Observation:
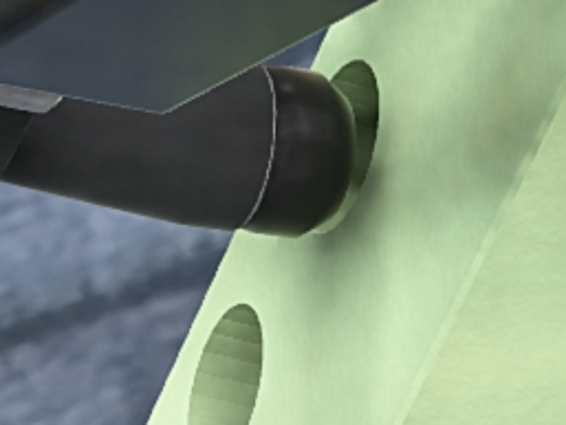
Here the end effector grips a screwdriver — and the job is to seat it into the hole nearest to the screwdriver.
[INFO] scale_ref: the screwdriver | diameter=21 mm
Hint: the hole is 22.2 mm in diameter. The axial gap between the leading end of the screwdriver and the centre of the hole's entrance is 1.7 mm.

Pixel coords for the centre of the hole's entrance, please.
(337, 146)
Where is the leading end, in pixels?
(341, 160)
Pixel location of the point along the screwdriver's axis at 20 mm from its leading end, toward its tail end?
(189, 138)
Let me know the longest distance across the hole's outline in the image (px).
180
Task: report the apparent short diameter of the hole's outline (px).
70
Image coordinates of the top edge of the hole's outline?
(361, 59)
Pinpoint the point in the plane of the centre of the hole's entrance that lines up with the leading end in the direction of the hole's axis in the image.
(353, 163)
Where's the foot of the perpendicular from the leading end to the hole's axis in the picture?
(325, 143)
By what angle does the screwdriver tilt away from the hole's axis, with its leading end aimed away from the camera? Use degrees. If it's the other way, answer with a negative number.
-1.0
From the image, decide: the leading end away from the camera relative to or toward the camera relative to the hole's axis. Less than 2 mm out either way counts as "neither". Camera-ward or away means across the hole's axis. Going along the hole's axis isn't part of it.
Toward
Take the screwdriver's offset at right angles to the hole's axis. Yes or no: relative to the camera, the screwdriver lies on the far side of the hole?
No
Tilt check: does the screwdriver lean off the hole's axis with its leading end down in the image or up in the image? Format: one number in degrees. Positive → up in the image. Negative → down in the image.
6.1
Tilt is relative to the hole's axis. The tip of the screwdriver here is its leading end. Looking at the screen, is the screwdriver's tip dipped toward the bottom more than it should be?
No
